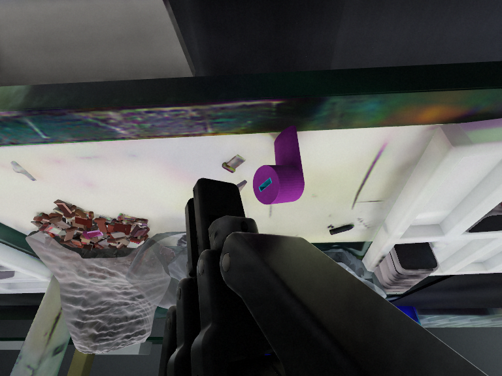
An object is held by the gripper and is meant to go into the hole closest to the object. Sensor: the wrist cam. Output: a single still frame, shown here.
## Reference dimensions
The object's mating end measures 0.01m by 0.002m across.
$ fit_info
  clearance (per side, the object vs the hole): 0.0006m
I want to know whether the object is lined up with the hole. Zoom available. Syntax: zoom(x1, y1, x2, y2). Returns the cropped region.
zoom(190, 150, 290, 250)
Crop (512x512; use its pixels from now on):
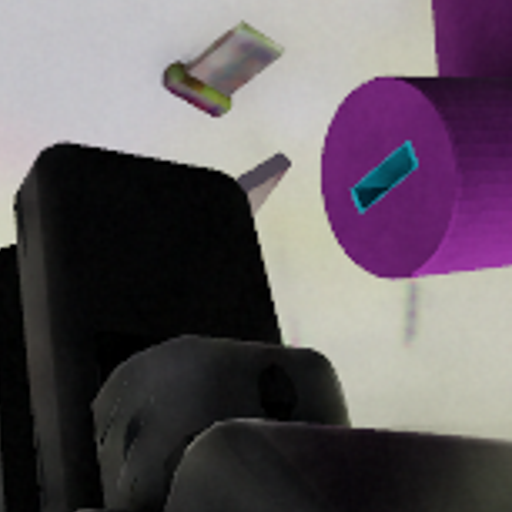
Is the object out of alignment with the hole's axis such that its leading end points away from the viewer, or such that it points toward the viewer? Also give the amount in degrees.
15 degrees away
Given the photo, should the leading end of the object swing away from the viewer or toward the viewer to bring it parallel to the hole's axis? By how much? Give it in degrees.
15 degrees toward
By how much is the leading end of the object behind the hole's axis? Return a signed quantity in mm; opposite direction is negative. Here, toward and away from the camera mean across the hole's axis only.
-1.9
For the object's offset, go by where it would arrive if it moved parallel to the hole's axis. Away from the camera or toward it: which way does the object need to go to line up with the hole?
away
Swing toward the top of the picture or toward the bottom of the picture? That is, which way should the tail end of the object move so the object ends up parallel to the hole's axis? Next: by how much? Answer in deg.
19 degrees up
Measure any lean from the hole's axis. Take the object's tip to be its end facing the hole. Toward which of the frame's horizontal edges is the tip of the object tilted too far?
Toward the top edge
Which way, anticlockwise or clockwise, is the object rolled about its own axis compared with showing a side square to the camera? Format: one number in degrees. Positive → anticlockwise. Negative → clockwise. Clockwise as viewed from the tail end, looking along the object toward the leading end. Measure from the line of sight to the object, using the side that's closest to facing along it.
17
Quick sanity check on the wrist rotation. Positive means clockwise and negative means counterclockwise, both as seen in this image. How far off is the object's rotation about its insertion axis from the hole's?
-10°
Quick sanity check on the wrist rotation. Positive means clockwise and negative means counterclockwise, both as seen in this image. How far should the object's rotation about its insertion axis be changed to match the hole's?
10°
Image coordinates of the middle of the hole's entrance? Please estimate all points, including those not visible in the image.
[383, 178]
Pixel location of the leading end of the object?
[266, 185]
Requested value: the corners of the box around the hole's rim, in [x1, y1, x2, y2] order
[354, 144, 415, 210]
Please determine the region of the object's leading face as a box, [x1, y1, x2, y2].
[241, 151, 293, 218]
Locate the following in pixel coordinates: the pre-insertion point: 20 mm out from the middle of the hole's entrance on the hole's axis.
[252, 184]
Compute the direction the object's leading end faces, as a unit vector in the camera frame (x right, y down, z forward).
[0.55, -0.36, 0.75]
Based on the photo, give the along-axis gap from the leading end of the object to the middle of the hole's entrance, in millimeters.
19.4
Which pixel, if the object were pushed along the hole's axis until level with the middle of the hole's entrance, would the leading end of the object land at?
[394, 179]
